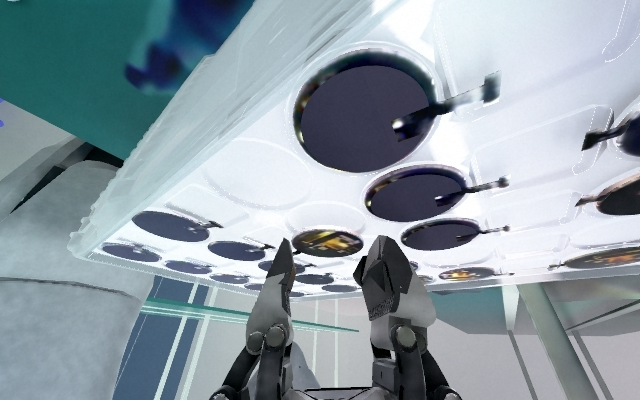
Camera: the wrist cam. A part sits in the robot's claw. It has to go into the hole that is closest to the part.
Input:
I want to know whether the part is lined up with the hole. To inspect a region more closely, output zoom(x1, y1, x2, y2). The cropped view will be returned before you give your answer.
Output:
zoom(230, 160, 380, 310)
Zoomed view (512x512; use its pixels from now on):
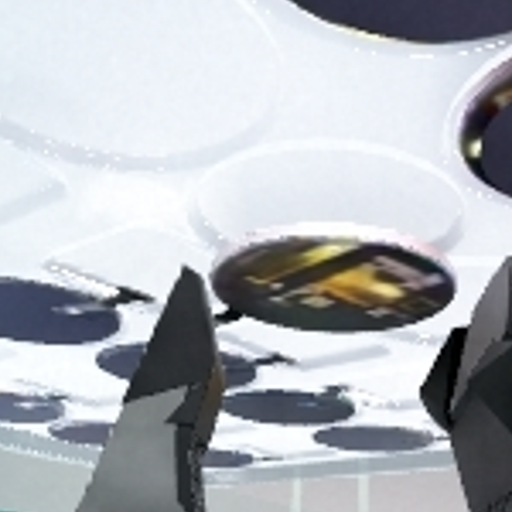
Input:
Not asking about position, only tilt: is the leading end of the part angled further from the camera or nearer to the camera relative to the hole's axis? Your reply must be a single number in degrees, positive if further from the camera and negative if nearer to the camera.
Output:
0
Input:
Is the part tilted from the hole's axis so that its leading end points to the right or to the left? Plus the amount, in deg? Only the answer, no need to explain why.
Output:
0 deg
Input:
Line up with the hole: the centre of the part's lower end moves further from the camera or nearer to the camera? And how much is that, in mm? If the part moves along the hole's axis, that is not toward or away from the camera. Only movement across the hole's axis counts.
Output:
12 mm nearer
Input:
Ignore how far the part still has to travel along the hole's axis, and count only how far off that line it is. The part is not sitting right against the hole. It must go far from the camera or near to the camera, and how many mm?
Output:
Near to the camera, by 12 mm.
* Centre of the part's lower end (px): (332, 277)
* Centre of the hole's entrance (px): (327, 224)
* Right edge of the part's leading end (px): (454, 281)
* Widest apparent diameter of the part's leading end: 245 px
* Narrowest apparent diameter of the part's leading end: 99 px
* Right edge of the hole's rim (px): (466, 229)
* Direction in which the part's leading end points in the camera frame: [0.04, -0.83, 0.56]
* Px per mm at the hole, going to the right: 5.6
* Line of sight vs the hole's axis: 63 deg
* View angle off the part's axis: 67 deg
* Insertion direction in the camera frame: [0.04, -0.83, 0.55]
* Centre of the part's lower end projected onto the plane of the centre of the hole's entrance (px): (333, 254)
